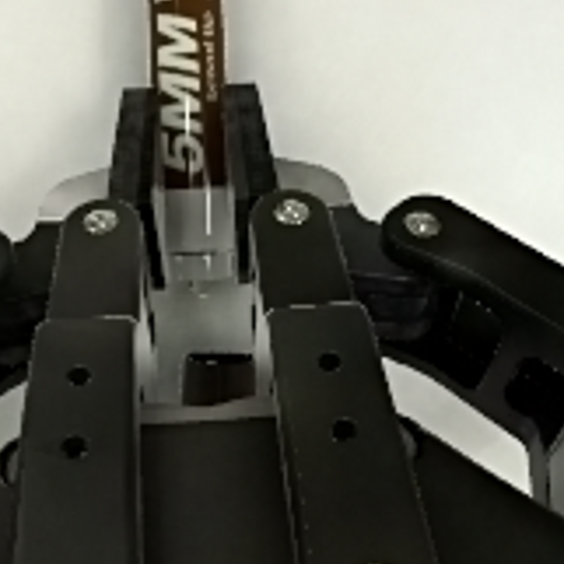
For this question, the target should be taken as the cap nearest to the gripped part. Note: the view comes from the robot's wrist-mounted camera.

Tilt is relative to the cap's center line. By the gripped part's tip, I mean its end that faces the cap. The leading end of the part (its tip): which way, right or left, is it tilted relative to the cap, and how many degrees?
Right, 6°
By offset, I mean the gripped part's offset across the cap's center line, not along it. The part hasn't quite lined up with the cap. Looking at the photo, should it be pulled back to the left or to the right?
It should be pulled back to the right.
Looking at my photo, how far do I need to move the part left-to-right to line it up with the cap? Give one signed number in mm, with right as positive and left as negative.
+4.4 mm
